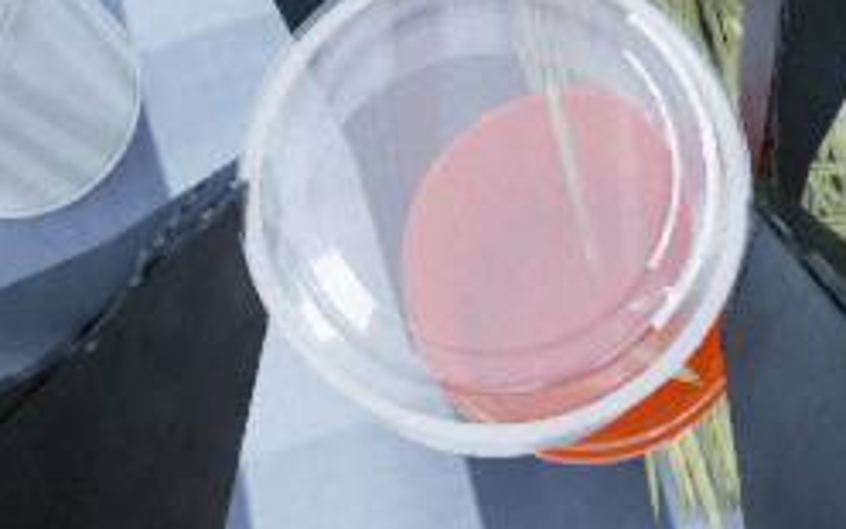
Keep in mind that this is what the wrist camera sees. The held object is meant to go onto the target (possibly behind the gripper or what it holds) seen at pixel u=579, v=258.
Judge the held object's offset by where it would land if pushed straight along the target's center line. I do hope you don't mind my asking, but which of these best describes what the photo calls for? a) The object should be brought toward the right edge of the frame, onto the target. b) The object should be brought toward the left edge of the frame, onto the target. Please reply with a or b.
a
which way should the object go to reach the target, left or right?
right
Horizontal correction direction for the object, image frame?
right
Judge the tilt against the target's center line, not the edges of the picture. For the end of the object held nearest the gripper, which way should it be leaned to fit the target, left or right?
left
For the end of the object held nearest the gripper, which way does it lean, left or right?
right
